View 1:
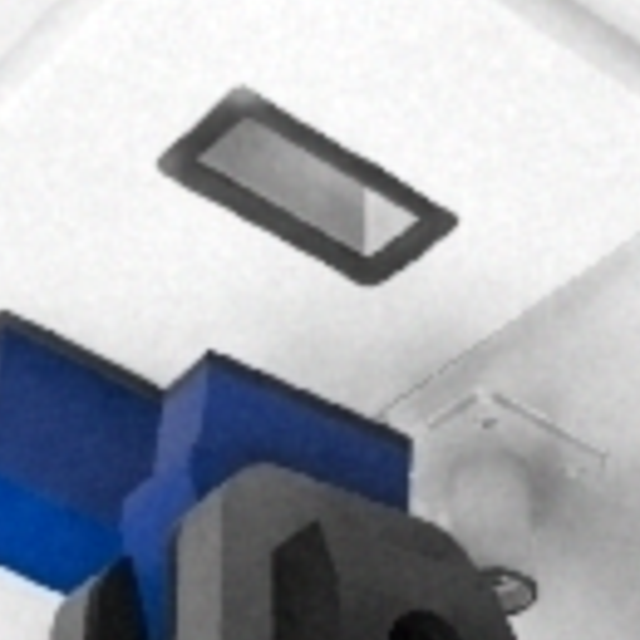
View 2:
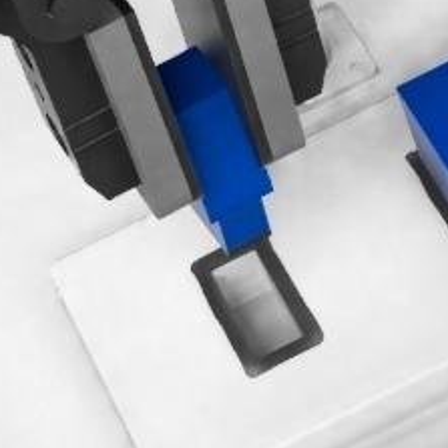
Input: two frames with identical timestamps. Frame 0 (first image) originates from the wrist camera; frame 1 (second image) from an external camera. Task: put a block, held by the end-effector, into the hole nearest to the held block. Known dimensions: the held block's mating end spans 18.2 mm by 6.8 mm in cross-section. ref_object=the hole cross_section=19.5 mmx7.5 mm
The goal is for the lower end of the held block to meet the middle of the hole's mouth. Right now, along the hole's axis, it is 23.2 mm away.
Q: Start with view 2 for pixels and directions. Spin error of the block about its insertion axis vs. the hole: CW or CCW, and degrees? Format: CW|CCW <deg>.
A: CCW 6.3

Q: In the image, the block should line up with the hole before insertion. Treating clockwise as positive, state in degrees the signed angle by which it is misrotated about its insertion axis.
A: -6.3°

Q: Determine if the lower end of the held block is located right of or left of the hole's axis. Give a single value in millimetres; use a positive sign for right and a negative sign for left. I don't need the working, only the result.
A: 0.7

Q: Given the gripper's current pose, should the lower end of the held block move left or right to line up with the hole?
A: left

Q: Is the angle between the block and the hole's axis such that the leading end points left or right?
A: left

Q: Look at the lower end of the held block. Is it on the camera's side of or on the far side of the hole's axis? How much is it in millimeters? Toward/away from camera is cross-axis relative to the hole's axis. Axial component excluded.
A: camera's side, 0.9 mm

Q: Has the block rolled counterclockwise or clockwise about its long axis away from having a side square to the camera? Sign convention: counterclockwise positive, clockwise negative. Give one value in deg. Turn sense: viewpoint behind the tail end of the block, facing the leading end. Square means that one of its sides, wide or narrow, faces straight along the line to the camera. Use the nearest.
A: 15.6
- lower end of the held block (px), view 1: (289, 413)
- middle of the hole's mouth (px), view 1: (309, 193)
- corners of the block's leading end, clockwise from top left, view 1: (164, 389), (210, 348), (413, 437), (362, 474)
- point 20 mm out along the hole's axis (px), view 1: (304, 381)
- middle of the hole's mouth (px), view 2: (255, 301)
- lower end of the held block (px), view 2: (220, 206)
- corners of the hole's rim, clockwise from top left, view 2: (207, 268), (253, 245), (304, 336), (257, 359)
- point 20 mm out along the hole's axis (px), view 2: (220, 217)
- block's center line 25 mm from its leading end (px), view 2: (184, 86)
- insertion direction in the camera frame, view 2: [0.27, 0.62, 0.74]
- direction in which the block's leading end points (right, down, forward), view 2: [0.20, 0.65, 0.73]
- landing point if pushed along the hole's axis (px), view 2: (261, 304)
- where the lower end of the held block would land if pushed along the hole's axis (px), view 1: (296, 192)

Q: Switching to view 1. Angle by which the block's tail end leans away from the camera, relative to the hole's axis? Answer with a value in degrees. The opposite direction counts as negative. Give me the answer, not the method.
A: 3.2
